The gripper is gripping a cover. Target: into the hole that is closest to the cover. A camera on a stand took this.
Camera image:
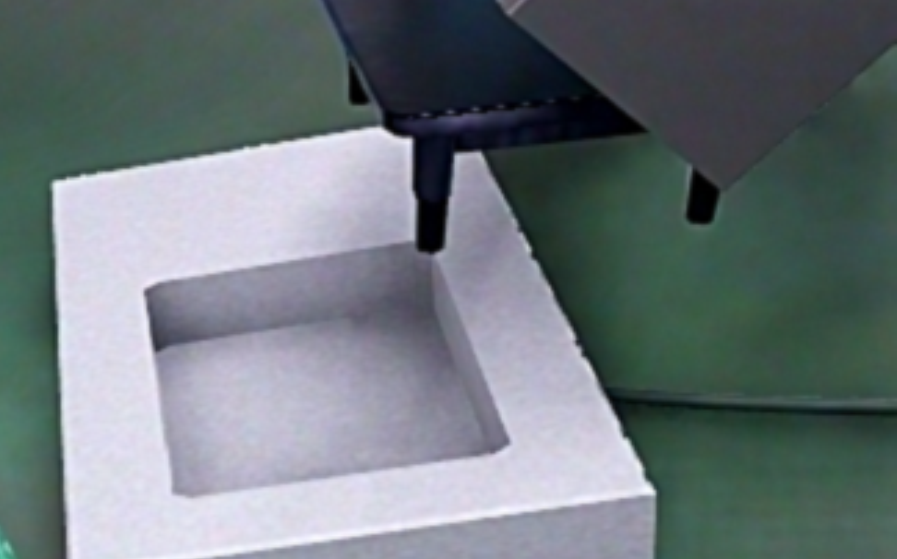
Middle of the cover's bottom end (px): (517, 154)
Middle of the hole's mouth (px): (310, 358)
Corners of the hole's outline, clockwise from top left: (143, 284), (428, 238), (516, 450), (170, 501)
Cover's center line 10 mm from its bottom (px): (522, 74)
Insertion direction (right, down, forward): [0.19, 0.82, 0.54]
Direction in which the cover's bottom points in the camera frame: [0.11, 0.83, 0.55]
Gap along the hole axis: 22.6 mm
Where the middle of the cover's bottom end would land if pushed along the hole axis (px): (521, 316)
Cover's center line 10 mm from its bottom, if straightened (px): (515, 75)
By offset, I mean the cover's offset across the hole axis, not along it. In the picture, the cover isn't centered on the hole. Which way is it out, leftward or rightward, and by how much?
Rightward, 25.4 mm
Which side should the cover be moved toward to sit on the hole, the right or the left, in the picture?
left
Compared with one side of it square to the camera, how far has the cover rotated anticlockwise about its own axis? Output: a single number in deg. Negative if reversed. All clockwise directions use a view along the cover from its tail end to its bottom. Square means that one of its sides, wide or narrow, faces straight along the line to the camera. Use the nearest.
+17
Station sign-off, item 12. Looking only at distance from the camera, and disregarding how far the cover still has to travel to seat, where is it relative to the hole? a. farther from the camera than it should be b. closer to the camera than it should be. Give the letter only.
a
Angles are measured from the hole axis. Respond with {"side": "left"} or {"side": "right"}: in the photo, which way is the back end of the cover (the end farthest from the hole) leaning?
{"side": "right"}
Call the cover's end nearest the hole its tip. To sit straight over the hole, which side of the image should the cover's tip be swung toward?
Right
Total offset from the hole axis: 26.2 mm
